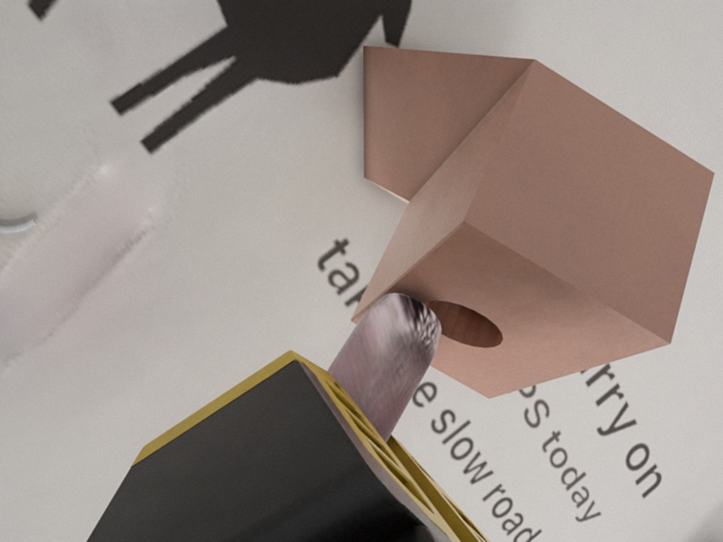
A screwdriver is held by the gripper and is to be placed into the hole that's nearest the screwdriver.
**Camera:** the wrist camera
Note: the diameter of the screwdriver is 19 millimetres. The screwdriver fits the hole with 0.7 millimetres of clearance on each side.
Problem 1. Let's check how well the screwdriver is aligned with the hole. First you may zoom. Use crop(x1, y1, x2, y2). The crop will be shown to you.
crop(290, 230, 550, 490)
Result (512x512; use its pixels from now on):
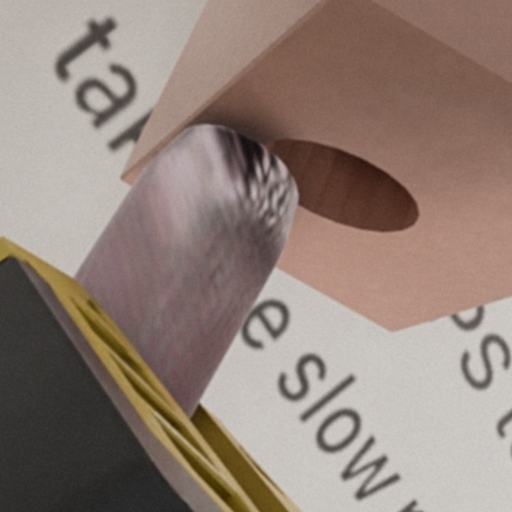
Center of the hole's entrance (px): [336, 187]
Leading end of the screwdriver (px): [244, 158]
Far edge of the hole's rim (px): [320, 216]
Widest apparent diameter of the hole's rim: 175 px
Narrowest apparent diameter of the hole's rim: 70 px
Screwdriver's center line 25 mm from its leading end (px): [142, 327]
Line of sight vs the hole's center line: 66°
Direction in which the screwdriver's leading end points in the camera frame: [0.49, -0.73, 0.47]

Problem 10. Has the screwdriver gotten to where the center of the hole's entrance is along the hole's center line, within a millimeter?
Yes
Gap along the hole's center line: 0.9 mm
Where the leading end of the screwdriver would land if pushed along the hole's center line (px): [246, 152]

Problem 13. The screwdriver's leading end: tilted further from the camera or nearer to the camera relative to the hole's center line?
Further

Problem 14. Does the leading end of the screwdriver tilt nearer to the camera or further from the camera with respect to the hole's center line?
Further

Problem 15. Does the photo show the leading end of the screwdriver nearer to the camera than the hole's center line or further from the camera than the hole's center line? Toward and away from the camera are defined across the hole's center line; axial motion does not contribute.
Further

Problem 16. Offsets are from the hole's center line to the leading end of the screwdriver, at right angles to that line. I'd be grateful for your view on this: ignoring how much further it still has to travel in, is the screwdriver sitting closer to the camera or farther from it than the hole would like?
farther

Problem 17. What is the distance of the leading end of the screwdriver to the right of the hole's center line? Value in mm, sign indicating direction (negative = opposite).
-11.4

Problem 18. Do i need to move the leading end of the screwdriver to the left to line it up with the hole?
No

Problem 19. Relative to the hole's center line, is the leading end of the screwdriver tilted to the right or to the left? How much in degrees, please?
Right, 6°
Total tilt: 7°
